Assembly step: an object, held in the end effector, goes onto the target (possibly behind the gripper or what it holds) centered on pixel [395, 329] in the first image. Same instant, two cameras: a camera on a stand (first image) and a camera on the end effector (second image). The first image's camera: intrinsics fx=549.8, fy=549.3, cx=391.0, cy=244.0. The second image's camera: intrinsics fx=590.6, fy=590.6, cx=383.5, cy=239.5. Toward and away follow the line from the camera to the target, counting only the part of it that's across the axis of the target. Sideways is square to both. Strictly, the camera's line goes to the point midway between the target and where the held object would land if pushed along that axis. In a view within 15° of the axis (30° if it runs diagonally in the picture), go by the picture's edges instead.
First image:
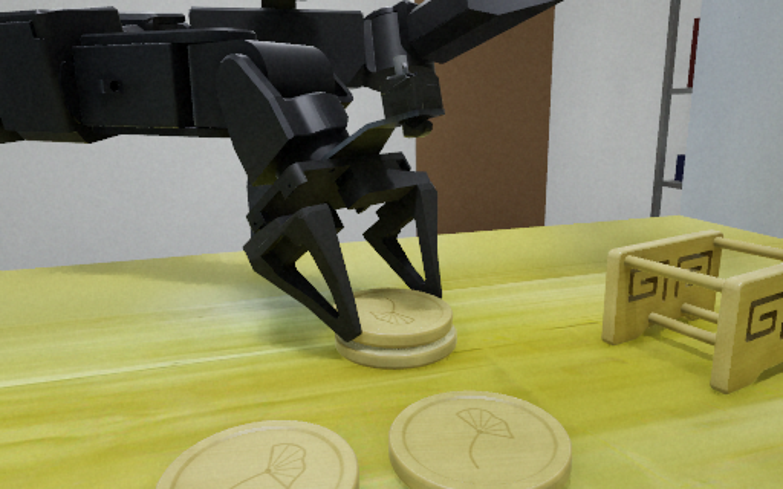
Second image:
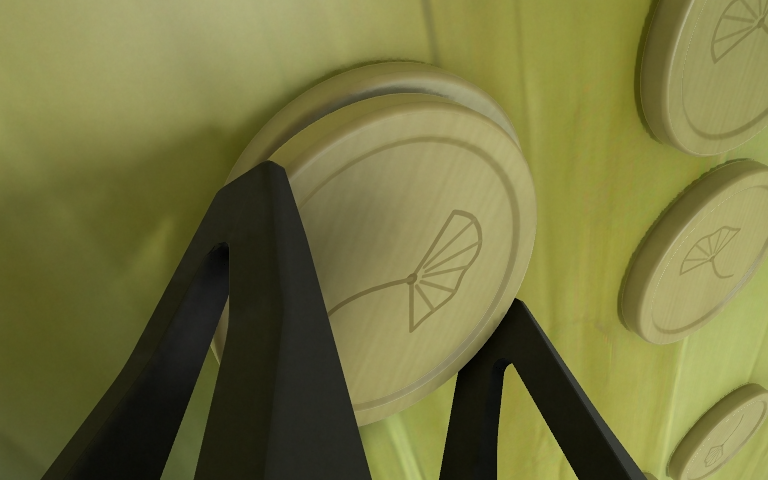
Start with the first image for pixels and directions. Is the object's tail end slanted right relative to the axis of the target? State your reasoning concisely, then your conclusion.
Leading end at [392, 321]
10 mm back along its center line: [392, 307]
If it were straight, that would be at [391, 307]
The difference has a component of 0.8 px right
At about 1.57 px/mm, that's 0.8 / 1.57 = 0.5 mm
Its tail end leans asin(0.5 / 10) = 3° that way, so its leading end points left
So: yes
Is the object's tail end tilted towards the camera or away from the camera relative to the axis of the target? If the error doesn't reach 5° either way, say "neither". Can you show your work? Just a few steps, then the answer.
If it were straight, the object would be seen about 68° from end-on
It's seen about 66° from end-on
Its tail end leans 68 - 66 = 2° towards the camera, so its leading end points away from the camera
So: neither
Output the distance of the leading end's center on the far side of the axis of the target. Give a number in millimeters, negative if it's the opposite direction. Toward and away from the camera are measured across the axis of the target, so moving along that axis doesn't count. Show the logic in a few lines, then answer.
The first image: leading end at [392, 321], target at [395, 329]
The second image: leading end at [377, 265], target at [391, 243]
Let g be the gap along the axis, d the offset away from the first image's camera, and s the offset to the right in the first image
s ≈ -2.2 mm
In the first image it looks 4.9 mm out along the axis: 0.92 g + 0.38 d = 4.9
In the second image it looks -5.5 mm across the axis (right is positive): -0.81 d + 0.58 s = -5.5
Solving: g = 3.2 mm, d = 5.2 mm
So: 5.2
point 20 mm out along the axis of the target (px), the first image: [395, 299]
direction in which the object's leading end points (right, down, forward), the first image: [-0.03, 0.96, 0.28]
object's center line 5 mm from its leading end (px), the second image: [389, 276]
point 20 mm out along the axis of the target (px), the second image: [440, 294]
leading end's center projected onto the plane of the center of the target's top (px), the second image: [370, 257]
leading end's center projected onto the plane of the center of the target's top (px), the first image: [392, 326]
